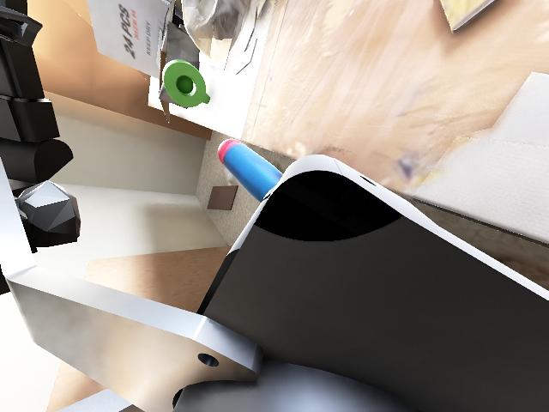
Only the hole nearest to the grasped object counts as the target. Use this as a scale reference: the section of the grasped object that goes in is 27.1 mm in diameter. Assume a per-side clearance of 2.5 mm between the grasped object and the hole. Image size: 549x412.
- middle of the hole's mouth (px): [186, 86]
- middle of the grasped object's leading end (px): [227, 149]
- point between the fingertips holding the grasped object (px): [310, 217]
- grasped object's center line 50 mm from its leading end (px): [262, 180]
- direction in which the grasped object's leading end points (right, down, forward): [-0.67, -0.63, 0.39]
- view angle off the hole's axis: 13°

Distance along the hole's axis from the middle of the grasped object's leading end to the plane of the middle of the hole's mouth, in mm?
Can't tell exactly when looking along the axis: probably 232 to 275 mm. A side view would help.
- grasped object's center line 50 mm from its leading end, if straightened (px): [247, 179]
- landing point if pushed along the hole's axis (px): [183, 85]

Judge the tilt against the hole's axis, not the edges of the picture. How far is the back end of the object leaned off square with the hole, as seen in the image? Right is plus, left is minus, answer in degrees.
14°

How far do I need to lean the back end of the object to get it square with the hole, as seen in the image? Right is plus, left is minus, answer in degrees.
-14°

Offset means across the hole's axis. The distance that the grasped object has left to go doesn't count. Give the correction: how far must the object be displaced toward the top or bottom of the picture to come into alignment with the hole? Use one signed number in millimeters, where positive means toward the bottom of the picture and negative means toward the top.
+2.4 mm

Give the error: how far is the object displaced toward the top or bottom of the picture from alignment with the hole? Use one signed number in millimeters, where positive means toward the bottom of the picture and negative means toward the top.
-2.4 mm

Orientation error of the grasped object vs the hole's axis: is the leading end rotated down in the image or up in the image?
up
